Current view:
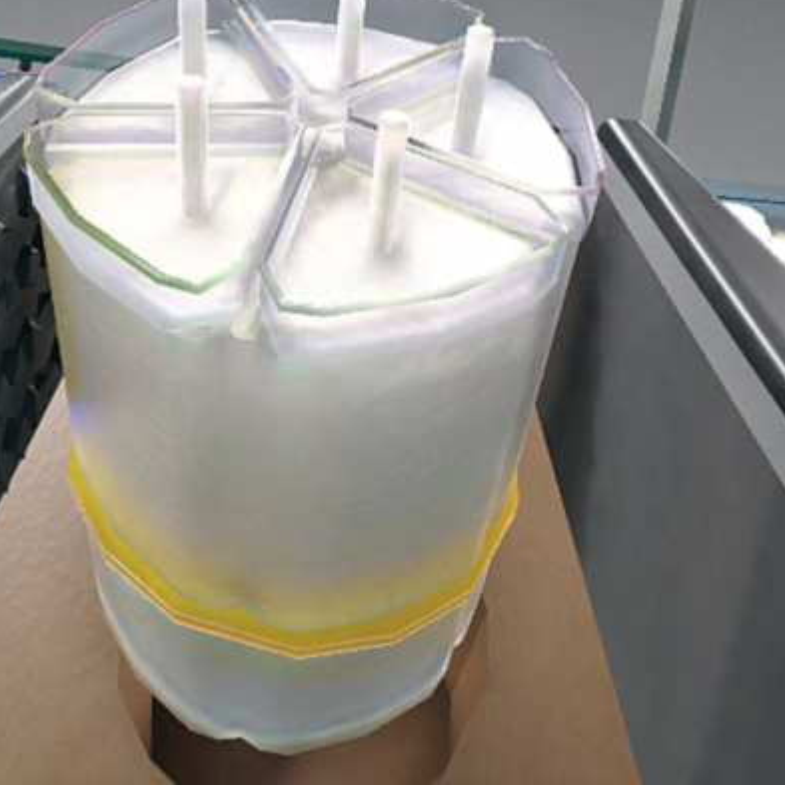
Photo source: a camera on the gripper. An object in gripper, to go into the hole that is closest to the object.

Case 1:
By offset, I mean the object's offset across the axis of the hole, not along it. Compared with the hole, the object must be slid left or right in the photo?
Right
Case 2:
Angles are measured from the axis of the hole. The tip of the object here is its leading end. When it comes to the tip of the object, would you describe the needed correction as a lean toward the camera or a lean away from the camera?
Away
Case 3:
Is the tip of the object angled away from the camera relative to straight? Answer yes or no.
no
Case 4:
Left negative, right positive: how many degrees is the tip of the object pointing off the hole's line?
-2°
